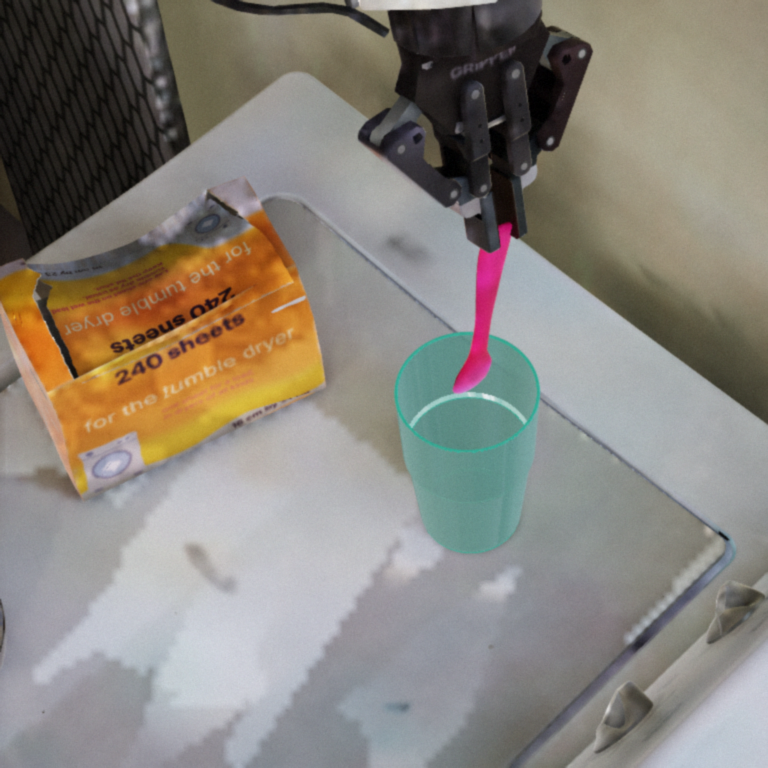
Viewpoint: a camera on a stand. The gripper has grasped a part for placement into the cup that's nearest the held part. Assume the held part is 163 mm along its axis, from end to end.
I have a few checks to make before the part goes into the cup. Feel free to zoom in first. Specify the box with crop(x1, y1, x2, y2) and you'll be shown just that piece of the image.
crop(300, 290, 590, 580)
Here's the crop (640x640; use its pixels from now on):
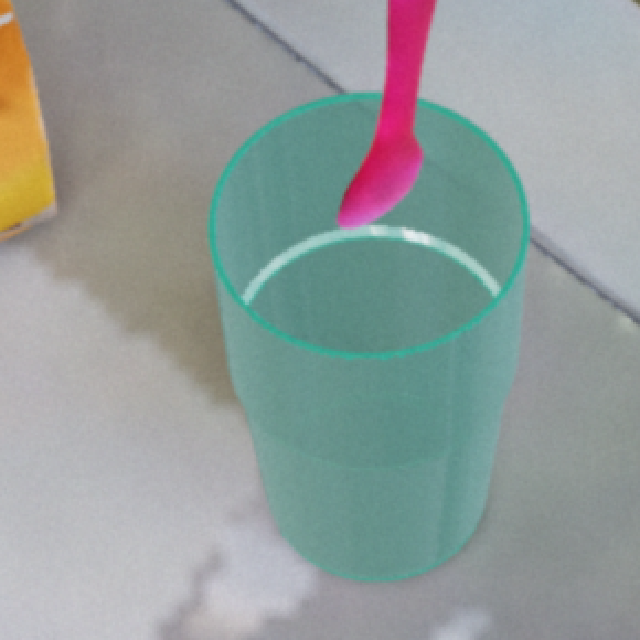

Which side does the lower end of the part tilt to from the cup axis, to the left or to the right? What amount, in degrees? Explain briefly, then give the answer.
Lower end at (368, 220)
50 mm back along its center line: (388, 120)
If it were straight, that would be at (364, 112)
The difference has a component of 23.9 px to the right
At about 3.87 px/mm, that's 23.9 / 3.87 = 6.2 mm
Its upper end leans asin(6.2 / 50) = 7° that way, so its lower end points to the left
Answer: 7 degrees left

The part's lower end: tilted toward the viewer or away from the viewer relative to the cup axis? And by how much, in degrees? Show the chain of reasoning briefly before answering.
Lower end at (368, 220)
50 mm back along its center line: (388, 120)
If it were straight, that would be at (364, 112)
The difference has a component of 7.5 px toward the viewer
At about 3.16 px/mm, that's 7.5 / 3.16 = 2.4 mm
Its upper end leans asin(2.4 / 50) = 3° that way, so its lower end points away from the viewer
Answer: 3 degrees away

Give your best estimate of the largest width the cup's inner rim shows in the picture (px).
308

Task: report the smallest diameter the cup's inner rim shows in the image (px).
254

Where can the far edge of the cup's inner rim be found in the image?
(364, 96)

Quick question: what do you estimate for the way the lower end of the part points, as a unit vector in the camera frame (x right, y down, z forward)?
[-0.07, 0.52, 0.85]

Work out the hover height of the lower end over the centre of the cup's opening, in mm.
1.0

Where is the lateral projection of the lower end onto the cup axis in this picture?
(368, 220)

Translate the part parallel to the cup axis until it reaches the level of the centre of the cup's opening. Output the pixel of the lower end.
(368, 222)
